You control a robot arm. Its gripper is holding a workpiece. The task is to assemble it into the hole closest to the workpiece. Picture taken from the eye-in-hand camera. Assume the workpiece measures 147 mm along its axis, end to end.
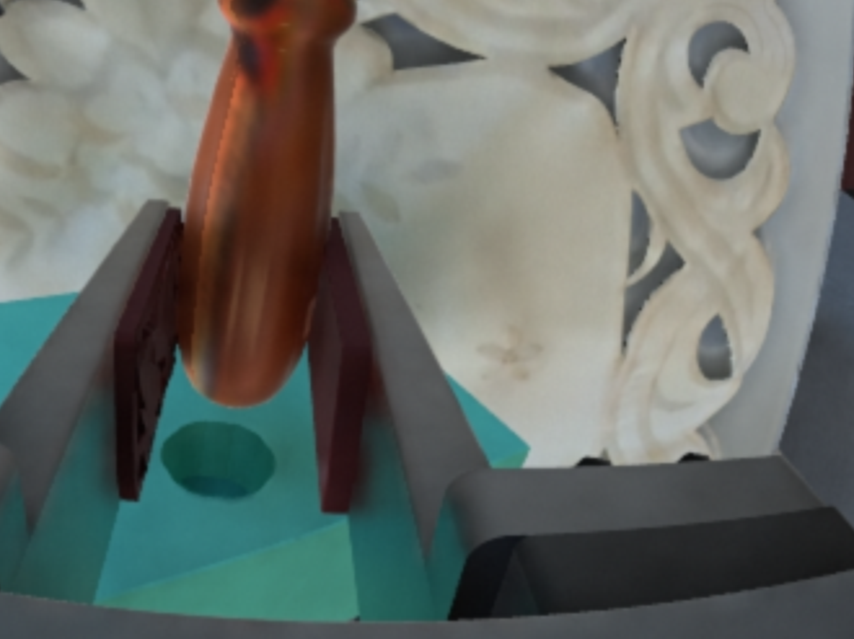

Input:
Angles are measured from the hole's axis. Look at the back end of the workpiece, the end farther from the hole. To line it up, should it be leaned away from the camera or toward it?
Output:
Away
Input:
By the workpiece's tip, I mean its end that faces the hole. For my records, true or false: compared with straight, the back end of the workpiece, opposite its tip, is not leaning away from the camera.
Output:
True
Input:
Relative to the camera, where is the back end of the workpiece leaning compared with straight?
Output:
Toward the camera
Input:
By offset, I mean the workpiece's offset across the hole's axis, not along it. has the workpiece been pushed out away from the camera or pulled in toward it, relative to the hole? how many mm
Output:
pulled in toward the camera, 11.1 mm
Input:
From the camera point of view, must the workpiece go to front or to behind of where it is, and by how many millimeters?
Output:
To behind, 11.1 mm
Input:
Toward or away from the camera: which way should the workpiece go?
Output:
Away from the camera
